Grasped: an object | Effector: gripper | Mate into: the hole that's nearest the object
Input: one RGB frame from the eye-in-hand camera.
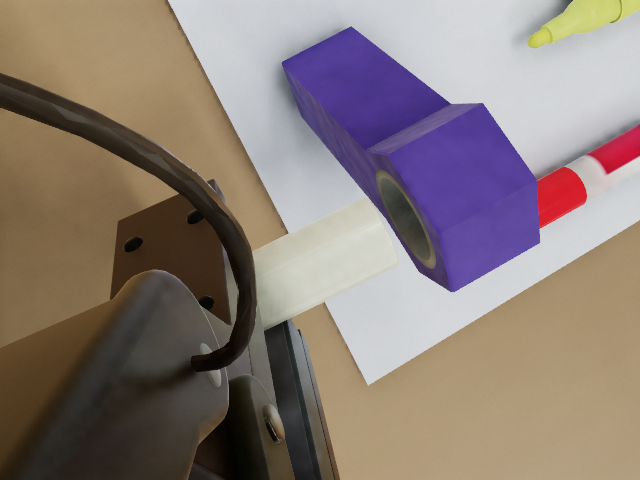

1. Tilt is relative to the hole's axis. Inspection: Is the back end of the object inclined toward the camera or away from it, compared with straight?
The back end is inclined 4.0° away from the camera.

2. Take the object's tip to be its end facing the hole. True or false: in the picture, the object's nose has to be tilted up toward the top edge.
True

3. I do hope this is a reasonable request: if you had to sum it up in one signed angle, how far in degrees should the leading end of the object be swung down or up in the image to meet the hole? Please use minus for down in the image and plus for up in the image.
+3.1°

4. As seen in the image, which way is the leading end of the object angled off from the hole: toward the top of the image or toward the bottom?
bottom

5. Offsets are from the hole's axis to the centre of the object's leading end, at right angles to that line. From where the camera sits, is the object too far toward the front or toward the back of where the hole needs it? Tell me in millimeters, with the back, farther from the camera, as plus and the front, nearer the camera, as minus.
-14 mm
